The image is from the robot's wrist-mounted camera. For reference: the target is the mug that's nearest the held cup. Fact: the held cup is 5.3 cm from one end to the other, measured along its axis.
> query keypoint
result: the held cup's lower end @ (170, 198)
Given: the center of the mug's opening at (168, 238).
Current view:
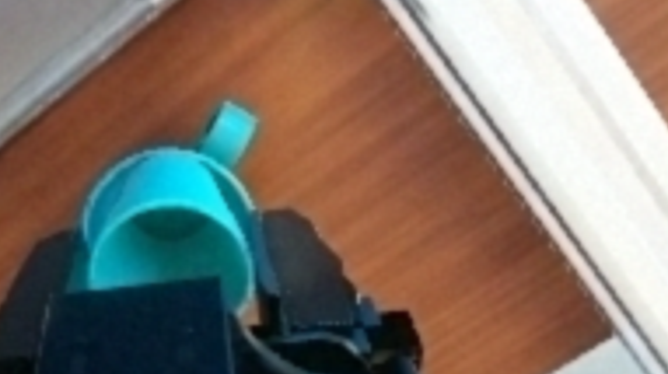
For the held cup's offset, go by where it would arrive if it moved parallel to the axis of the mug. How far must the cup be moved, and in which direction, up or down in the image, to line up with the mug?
14 mm down

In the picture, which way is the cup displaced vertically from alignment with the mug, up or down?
Up

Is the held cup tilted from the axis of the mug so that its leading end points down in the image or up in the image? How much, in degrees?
Up, 12°

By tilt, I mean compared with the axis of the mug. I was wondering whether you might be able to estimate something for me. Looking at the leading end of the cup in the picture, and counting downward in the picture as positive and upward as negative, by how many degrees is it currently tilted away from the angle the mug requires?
-12°
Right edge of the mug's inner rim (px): (252, 240)
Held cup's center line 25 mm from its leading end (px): (170, 231)
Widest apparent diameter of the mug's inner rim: 166 px
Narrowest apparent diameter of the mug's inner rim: 161 px
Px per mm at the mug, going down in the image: 3.0
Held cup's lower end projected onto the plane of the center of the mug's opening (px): (170, 195)
